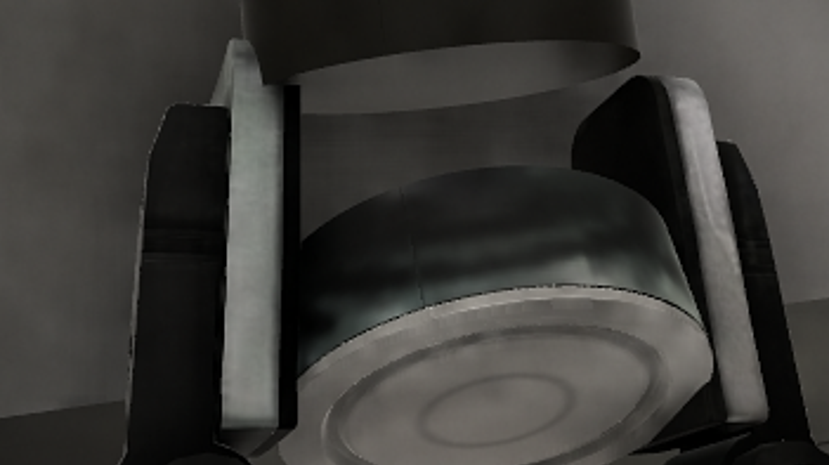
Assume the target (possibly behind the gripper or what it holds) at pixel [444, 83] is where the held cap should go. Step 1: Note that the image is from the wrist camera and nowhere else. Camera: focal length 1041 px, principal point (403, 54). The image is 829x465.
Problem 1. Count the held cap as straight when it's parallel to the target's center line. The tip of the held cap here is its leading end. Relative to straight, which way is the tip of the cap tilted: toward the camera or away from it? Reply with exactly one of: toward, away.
away
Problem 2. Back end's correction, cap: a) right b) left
b
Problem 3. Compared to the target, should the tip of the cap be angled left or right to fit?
Right.
